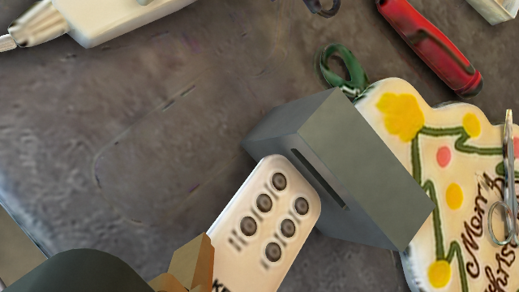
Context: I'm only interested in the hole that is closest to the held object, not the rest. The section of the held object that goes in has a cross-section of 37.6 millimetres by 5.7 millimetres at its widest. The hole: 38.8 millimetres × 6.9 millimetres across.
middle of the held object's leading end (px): (299,175)
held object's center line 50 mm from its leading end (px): (242,261)
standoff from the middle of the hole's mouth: 1.7 mm
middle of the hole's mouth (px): (321,180)
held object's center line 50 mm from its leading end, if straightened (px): (226,259)
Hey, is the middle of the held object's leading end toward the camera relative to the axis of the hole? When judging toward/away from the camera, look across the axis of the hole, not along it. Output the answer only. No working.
no
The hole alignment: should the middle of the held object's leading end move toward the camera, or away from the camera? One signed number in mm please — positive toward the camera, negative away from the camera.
8.9
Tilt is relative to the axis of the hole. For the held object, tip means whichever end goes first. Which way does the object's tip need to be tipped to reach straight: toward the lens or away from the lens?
Toward the lens, by 16°.
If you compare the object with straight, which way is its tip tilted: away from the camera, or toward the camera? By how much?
Away from the camera, 16 degrees
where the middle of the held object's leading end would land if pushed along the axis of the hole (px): (301,172)
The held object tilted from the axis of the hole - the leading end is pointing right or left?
left
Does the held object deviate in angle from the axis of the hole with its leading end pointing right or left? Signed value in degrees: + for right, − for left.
-6
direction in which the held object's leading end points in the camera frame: [0.50, -0.64, 0.58]
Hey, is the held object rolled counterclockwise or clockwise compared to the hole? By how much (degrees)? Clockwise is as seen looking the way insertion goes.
0 degrees
